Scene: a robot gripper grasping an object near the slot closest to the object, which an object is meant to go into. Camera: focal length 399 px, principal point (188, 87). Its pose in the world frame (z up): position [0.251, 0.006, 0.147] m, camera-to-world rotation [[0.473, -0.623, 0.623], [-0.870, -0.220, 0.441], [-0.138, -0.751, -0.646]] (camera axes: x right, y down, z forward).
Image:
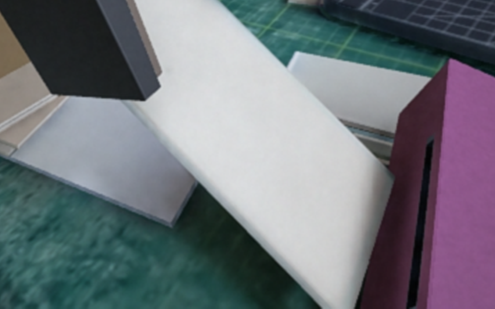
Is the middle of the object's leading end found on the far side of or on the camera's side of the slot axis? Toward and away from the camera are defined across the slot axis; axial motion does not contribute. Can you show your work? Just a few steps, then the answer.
Leading end at (373, 241), slot at (422, 211)
Gap along the axis ≈ 4.9 mm
Pushed straight in, it lands at (395, 253)
Its miss has a component of 5.8 px away from the camera
Scale that way ≈ 2.01 px/mm
Offset = 5.8 / 2.01 = 2.9 mm
So: far side
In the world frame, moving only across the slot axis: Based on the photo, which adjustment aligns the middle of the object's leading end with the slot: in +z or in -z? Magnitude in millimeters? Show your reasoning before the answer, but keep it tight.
Move down in the image ≈ -10.9 mm, along [-0.81, 0.19, -0.56]
Move away from the camera ≈ -2.9 mm, along [0.59, 0.27, -0.76]
z: -10.9 × -0.56 + -2.9 × -0.76 = 8.3 mm
So: 8.3 mm +z
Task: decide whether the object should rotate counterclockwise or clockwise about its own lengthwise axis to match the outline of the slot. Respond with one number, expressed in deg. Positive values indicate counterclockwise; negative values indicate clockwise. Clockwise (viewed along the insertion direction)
-3
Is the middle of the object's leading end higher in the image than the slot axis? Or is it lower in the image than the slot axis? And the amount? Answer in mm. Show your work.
Leading end at (373, 241), slot at (422, 211)
Gap along the axis ≈ 4.9 mm
Pushed straight in, it lands at (395, 253)
Its miss has a component of 50.2 px down in the image
Scale that way ≈ 4.6 px/mm
Offset = 50.2 / 4.6 = 10.9 mm
So: 10.9 mm lower
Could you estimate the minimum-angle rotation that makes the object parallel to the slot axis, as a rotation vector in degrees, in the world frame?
[-20, -2, 6]
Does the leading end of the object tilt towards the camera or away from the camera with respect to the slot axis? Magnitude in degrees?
12° away
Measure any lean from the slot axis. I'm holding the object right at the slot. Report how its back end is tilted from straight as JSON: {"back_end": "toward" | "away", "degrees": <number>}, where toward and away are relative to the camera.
{"back_end": "toward", "degrees": 12}
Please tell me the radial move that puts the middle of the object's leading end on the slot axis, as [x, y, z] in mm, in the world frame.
[7.1, -2.9, 8.3]
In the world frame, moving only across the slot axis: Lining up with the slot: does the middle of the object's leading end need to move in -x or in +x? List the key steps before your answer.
Move down in the image ≈ -10.9 mm, along [-0.81, 0.19, -0.56]
Move away from the camera ≈ -2.9 mm, along [0.59, 0.27, -0.76]
x: -10.9 × -0.81 + -2.9 × 0.59 = 7.1 mm
So: +x
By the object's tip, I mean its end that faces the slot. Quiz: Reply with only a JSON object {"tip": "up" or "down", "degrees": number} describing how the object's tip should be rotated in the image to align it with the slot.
{"tip": "up", "degrees": 17}
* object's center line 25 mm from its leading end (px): (294, 162)
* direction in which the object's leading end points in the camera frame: [0.70, 0.71, -0.01]
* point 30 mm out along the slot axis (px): (293, 144)
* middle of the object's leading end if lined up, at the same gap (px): (400, 199)
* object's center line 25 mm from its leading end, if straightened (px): (271, 185)
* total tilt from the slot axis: 21°
